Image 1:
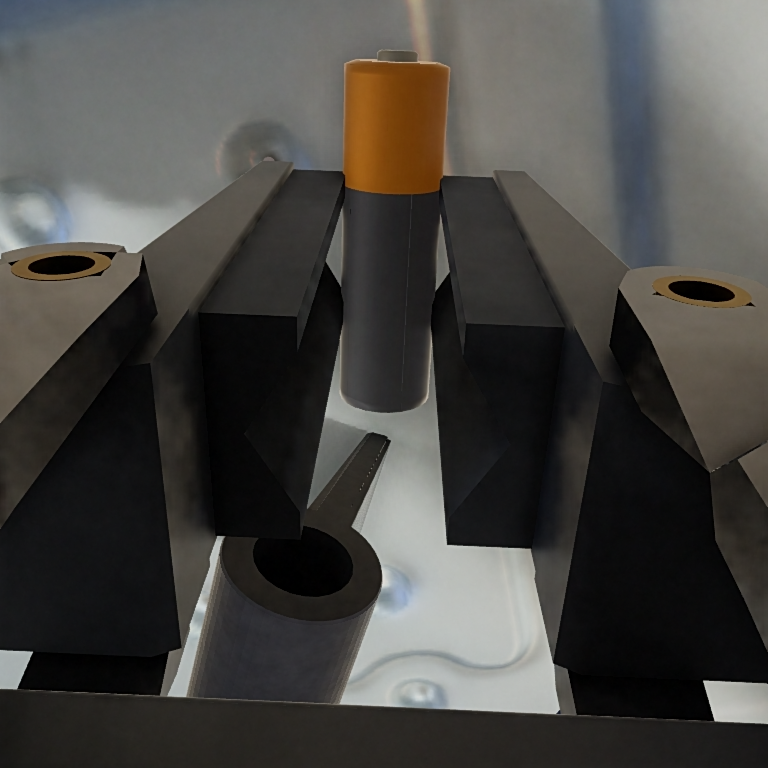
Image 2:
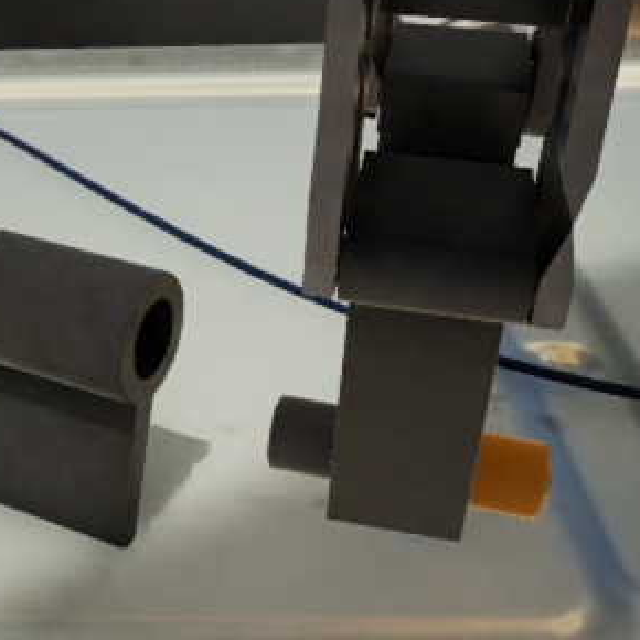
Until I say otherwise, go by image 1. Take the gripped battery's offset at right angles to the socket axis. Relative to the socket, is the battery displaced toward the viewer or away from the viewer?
Away from the viewer

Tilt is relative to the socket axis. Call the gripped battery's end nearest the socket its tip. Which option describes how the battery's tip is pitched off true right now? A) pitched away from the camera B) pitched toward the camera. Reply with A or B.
B

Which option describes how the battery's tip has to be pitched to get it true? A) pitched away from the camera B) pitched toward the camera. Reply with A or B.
A

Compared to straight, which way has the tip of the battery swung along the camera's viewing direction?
Toward the camera

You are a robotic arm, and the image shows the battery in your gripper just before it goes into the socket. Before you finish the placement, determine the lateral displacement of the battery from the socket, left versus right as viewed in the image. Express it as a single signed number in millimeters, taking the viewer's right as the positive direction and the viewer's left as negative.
+4.7 mm

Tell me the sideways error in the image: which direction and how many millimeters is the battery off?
Right, 4.7 mm

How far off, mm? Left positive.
-4.7 mm

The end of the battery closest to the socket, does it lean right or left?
It leans right.

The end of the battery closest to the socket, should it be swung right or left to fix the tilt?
It should be swung left.

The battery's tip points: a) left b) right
b
